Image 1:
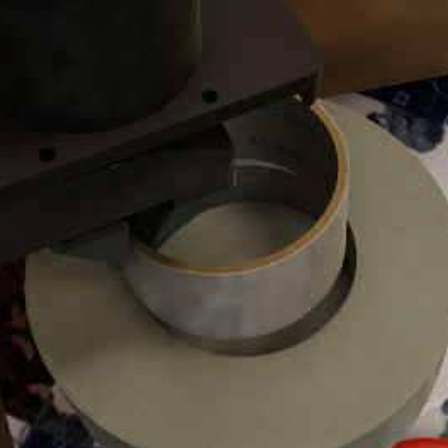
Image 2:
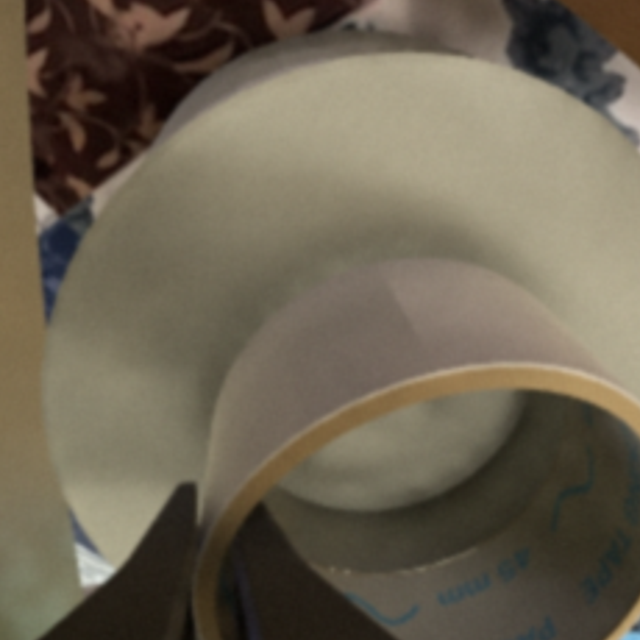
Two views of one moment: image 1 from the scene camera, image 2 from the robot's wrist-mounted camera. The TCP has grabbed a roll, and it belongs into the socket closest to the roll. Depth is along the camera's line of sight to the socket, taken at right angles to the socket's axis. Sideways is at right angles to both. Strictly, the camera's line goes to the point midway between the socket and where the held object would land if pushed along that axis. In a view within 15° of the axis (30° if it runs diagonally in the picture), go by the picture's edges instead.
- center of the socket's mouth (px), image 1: [245, 255]
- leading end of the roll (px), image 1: [234, 239]
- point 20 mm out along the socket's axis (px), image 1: [241, 227]
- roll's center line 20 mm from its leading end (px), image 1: [230, 209]
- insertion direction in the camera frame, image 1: [0.00, 0.49, 0.87]
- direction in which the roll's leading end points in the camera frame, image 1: [0.01, 0.50, 0.86]
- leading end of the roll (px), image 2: [405, 446]
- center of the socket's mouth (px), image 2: [404, 441]
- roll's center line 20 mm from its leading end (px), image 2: [424, 504]
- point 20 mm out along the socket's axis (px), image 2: [423, 496]
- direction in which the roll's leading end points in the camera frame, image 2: [0.09, -0.43, 0.90]
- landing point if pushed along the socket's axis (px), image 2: [398, 427]
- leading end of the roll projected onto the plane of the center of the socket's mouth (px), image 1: [236, 250]
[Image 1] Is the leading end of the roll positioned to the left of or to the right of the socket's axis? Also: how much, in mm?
3.2 mm left
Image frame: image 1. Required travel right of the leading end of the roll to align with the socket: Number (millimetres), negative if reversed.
3.2
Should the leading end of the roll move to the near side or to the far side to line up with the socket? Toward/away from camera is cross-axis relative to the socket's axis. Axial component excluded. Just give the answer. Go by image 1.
near side
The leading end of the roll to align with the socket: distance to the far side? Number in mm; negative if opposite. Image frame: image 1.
-2.8
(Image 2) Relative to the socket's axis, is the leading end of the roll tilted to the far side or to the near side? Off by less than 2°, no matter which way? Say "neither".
neither
